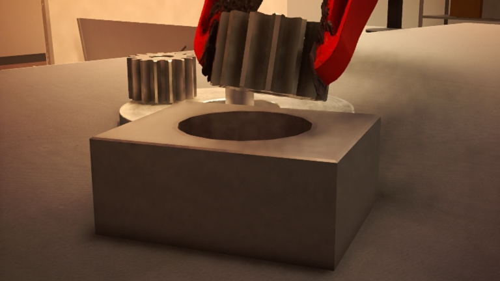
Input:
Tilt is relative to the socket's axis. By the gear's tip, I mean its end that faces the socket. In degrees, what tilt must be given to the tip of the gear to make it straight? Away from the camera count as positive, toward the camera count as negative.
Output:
+12.0°

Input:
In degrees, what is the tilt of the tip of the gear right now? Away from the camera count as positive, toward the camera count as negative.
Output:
-12.0°

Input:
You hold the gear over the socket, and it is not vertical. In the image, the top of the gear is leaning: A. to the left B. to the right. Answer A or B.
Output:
B

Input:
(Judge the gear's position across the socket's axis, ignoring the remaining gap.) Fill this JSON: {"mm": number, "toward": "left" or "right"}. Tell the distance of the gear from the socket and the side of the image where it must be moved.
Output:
{"mm": 8.2, "toward": "left"}

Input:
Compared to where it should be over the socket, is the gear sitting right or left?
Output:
right

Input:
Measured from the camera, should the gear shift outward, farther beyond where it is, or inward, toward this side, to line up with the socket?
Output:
Inward
